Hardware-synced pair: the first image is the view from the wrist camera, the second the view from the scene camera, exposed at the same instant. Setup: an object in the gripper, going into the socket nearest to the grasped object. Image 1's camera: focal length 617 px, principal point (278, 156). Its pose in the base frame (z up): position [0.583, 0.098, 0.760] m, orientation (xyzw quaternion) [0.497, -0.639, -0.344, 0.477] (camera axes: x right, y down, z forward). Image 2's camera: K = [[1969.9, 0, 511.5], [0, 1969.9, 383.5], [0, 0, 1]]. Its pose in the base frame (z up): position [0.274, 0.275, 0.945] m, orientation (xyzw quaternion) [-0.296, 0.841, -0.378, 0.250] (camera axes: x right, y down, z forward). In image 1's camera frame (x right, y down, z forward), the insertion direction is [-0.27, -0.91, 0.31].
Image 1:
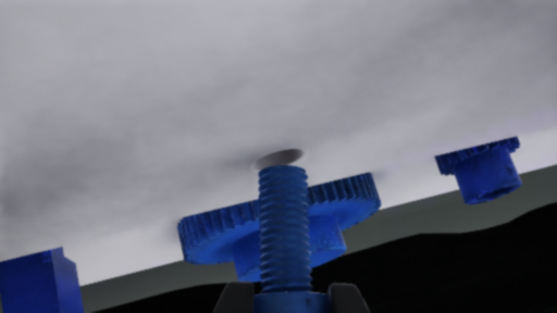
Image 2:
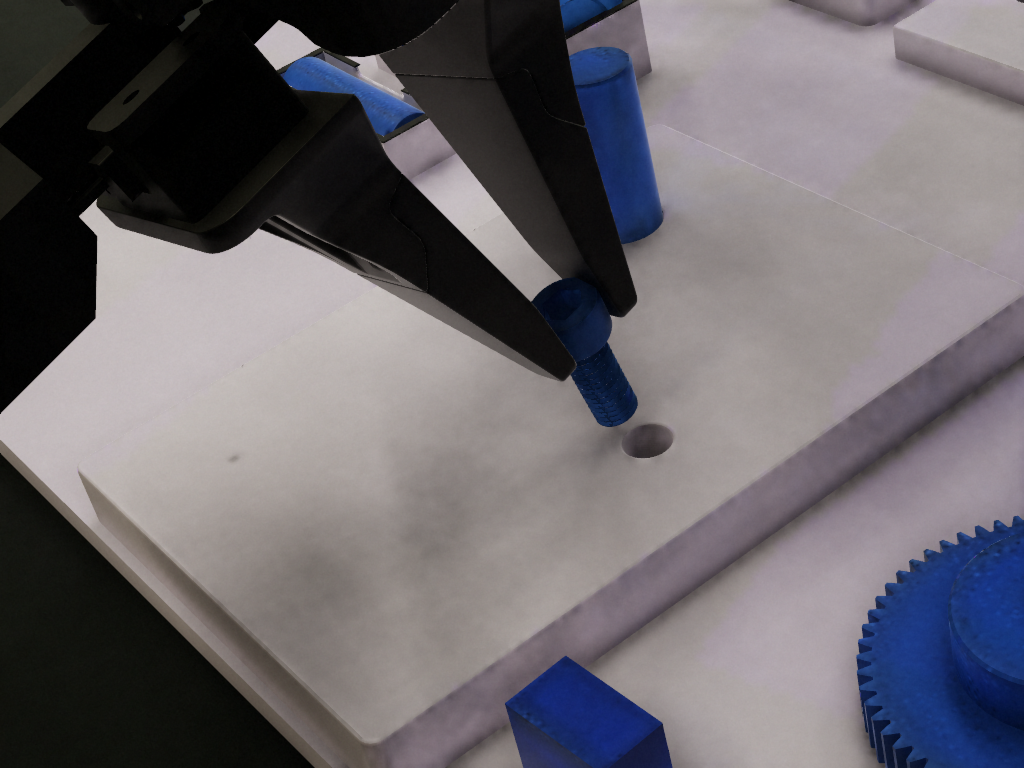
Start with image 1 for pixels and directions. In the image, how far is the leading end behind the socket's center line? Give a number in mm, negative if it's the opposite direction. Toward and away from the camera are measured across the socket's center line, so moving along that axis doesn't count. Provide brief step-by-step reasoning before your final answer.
Image 1: leading end at (282, 172), socket at (277, 161)
Image 2: leading end at (617, 410), socket at (647, 440)
Let g be the gap along the axis, d the offset away from image 1's camera, and s the offset to the right in image 1
s ≈ 0.3 mm
In image 1 it looks 2.1 mm out along the axis: 0.95 g + 0.3 d = 2.1
In image 2 it looks 6.3 mm out along the axis: 0.78 g - 0.45 d + 0.43 s = 6.3
Solving: g = 4.2 mm, d = -6.4 mm
Answer: -6.4

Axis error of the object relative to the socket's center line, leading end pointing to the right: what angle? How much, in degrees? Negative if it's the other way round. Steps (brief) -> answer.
Leading end at (282, 172)
20 mm back along its center line: (287, 296)
If it were straight, that would be at (317, 291)
The difference has a component of 30.2 px to the left
At about 6.47 px/mm, that's 30.2 / 6.47 = 4.7 mm
Its back end leans asin(4.7 / 20) = 14° that way, so its leading end points to the right
Answer: 14

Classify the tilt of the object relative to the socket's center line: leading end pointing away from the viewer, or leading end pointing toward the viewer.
away
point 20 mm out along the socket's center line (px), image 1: (309, 270)
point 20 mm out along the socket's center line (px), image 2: (629, 350)
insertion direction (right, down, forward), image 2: [0.20, 0.78, 0.59]
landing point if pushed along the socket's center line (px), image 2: (621, 428)
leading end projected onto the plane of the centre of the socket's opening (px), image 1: (276, 149)

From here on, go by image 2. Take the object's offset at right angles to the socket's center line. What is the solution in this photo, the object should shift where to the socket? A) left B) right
B

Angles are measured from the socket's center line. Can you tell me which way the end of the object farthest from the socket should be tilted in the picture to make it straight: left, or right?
Right
